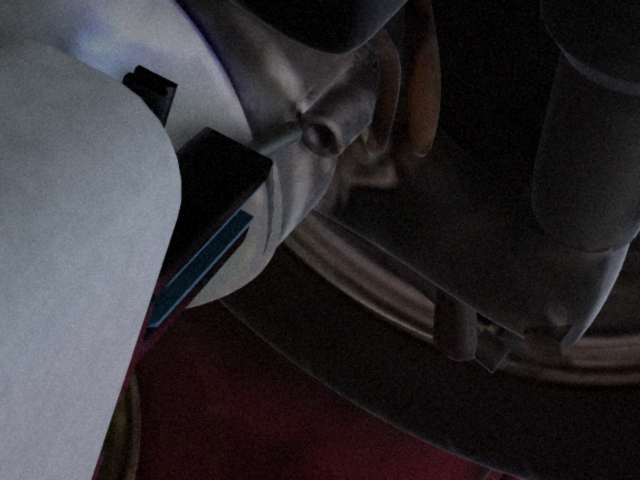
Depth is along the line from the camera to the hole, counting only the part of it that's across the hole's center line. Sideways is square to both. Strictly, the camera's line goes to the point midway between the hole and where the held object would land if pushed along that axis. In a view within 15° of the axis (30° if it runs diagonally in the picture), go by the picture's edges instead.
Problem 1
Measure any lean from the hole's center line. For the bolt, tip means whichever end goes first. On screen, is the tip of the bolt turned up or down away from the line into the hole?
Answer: down

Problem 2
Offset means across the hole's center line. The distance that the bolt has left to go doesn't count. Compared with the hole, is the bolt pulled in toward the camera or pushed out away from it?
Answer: Pushed out

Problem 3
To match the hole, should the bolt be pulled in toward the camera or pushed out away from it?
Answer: Pulled in

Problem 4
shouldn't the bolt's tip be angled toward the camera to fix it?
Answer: yes

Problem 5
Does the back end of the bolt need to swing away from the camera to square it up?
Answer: Yes

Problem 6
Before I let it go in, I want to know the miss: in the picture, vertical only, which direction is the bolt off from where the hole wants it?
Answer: Up
